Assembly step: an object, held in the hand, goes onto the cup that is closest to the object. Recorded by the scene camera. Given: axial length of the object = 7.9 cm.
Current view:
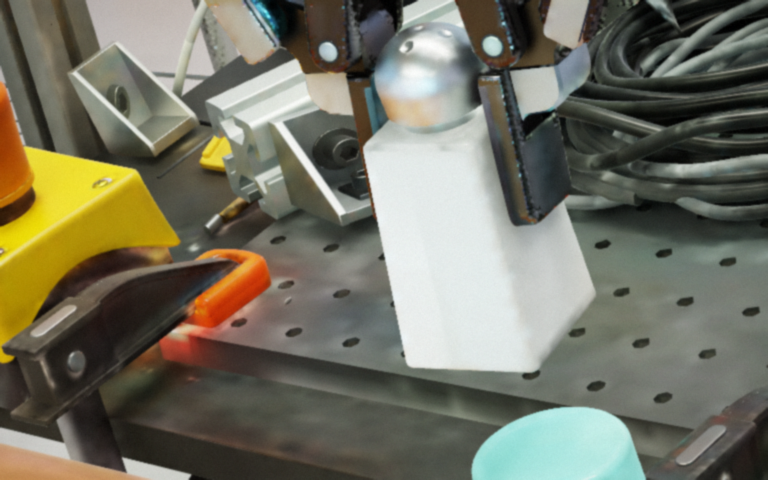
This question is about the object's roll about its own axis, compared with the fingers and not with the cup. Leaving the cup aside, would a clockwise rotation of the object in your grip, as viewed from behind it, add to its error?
Yes
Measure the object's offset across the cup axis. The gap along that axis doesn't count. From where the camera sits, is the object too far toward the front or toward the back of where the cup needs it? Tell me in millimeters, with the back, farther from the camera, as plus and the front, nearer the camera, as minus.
+11.5 mm
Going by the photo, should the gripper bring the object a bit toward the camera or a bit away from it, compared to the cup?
A bit toward the camera, 11.5 mm.
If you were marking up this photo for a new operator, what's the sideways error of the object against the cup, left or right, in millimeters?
Left, 3.2 mm
